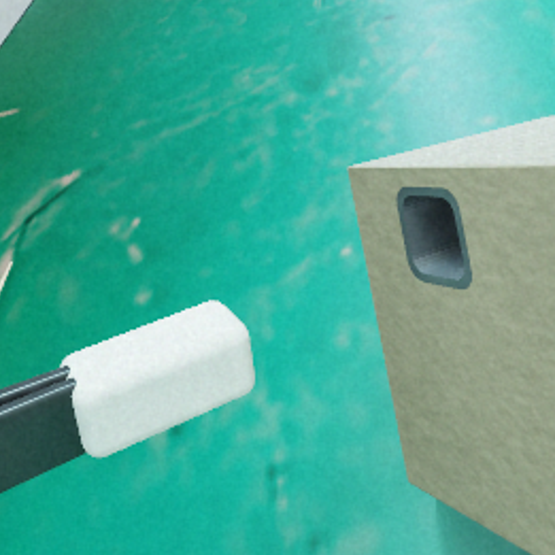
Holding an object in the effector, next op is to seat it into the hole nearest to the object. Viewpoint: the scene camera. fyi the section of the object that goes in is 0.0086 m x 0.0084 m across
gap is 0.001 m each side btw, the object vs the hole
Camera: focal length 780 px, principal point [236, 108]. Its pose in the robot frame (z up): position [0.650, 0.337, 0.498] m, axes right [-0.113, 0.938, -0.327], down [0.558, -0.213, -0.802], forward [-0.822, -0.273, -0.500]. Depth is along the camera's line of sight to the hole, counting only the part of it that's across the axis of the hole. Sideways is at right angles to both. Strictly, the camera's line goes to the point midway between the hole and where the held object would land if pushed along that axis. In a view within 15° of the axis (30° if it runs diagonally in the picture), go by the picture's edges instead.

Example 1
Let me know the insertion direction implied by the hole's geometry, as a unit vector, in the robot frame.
[-0.54, 0.76, -0.36]
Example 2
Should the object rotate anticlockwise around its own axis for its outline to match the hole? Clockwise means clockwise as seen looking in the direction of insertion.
yes
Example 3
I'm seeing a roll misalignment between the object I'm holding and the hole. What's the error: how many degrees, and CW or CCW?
16.7° CW
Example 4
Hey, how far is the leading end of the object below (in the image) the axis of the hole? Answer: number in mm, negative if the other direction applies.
+4.6
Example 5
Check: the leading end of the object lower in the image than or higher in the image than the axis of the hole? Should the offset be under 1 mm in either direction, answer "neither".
lower
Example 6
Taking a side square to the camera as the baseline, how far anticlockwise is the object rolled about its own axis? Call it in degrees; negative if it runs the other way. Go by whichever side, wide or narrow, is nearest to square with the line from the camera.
-35.9
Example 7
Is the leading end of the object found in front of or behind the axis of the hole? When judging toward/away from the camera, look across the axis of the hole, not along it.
in front
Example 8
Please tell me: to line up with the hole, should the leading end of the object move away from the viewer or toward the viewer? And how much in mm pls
2.6 mm away
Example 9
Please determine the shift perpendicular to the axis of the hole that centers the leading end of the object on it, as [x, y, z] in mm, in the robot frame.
[-4.5, -2.4, 1.7]
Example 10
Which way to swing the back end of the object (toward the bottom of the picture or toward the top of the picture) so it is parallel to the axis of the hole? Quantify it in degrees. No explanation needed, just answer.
3.5° up
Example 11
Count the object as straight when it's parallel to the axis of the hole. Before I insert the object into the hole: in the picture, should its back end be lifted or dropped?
Lifted
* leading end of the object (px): [240, 341]
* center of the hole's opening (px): [432, 236]
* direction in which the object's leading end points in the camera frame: [0.89, -0.25, 0.39]
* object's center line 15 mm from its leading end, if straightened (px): [108, 386]
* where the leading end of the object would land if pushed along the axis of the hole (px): [457, 267]
